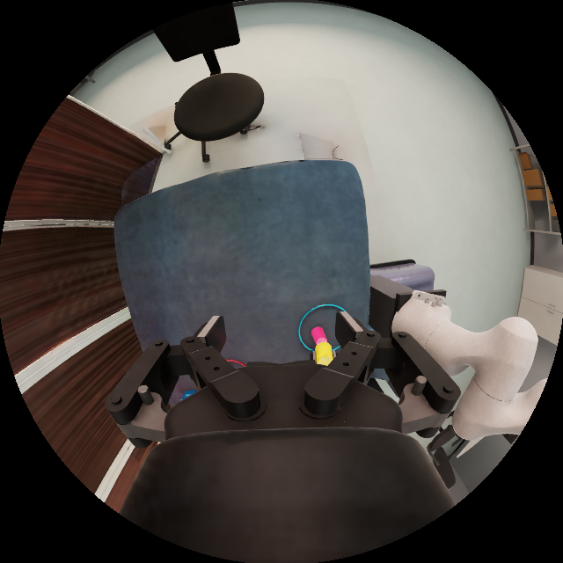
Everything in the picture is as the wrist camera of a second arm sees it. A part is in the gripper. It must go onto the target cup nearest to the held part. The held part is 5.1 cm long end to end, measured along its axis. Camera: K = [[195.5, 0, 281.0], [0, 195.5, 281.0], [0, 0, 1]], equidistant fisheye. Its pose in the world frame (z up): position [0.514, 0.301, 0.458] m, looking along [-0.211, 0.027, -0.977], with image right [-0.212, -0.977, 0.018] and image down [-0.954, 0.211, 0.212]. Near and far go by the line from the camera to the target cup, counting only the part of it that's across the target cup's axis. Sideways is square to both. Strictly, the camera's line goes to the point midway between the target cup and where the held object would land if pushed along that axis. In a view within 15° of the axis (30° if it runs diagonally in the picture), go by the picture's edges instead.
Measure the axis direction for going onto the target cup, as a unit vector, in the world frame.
[0.00, 0.00, -1.00]
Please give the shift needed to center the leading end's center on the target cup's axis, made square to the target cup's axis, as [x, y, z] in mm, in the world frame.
[-2.6, -2.4, 0.0]
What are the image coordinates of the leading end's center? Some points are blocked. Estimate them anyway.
(323, 349)
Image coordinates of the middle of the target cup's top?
(321, 342)
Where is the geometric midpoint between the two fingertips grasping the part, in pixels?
(323, 355)
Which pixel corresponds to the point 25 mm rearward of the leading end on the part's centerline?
(324, 355)
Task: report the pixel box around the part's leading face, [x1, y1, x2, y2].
[315, 342, 331, 355]
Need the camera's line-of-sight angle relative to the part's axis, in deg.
32
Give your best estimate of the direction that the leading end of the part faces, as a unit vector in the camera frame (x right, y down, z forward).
[0.13, -0.22, 0.97]
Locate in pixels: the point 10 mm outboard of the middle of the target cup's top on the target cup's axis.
(322, 344)
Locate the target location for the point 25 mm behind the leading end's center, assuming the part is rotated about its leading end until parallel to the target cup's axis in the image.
(325, 355)
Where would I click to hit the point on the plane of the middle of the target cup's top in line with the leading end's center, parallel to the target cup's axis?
(320, 341)
